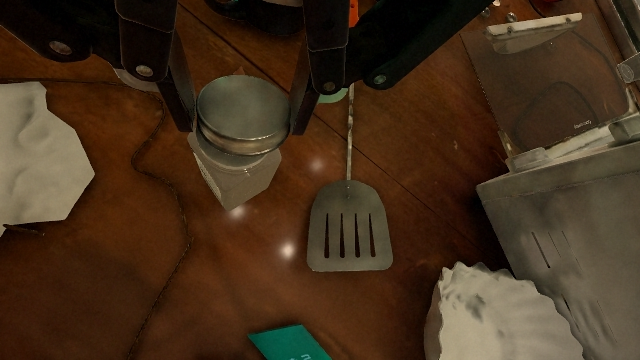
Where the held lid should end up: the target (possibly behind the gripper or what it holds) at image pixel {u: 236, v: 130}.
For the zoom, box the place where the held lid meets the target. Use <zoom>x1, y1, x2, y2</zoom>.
<zoom>150, 40, 300, 190</zoom>
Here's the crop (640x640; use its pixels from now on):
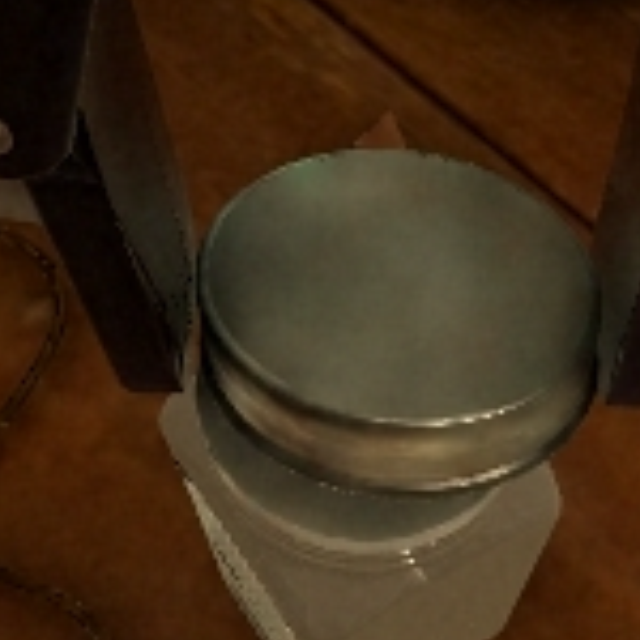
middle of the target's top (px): (367, 387)
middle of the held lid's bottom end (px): (407, 347)
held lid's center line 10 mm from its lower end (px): (408, 283)
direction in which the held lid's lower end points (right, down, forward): [-0.23, 0.53, 0.82]
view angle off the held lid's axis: 44°
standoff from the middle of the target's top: 8 mm
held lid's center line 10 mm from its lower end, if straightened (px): (410, 306)
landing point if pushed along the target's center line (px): (406, 377)
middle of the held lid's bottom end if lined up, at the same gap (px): (366, 358)
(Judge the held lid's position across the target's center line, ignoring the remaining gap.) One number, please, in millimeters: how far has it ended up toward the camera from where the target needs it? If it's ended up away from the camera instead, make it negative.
-2 mm
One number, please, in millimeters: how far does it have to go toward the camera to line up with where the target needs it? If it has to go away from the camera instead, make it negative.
+2 mm
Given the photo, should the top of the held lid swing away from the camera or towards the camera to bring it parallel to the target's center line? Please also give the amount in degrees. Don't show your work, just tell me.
18° towards
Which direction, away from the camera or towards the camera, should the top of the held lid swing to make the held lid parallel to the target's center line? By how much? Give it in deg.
18° towards
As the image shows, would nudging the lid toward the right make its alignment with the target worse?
Yes
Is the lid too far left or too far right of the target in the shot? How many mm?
Right, 5 mm
